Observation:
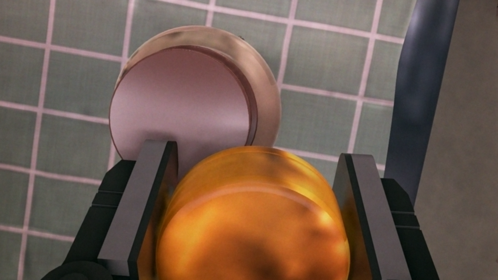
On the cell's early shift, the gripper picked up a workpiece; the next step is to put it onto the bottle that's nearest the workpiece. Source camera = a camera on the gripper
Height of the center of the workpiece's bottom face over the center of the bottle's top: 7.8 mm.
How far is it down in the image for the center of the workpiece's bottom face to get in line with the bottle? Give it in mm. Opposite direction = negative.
-23.4
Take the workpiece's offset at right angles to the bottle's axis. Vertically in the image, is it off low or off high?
Low
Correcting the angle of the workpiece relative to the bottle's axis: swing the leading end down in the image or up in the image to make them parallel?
down
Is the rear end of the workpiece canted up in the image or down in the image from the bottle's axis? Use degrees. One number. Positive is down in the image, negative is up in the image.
13.9
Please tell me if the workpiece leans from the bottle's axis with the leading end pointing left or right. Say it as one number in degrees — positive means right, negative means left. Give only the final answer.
1.0
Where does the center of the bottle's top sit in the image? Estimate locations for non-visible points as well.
(179, 121)
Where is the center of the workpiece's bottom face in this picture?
(253, 225)
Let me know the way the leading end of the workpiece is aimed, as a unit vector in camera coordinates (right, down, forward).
[0.02, -0.36, 0.93]
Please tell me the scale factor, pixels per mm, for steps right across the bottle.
4.1
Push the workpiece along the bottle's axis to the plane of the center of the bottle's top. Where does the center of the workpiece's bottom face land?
(253, 215)
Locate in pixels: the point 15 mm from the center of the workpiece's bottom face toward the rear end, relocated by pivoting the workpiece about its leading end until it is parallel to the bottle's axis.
(253, 248)
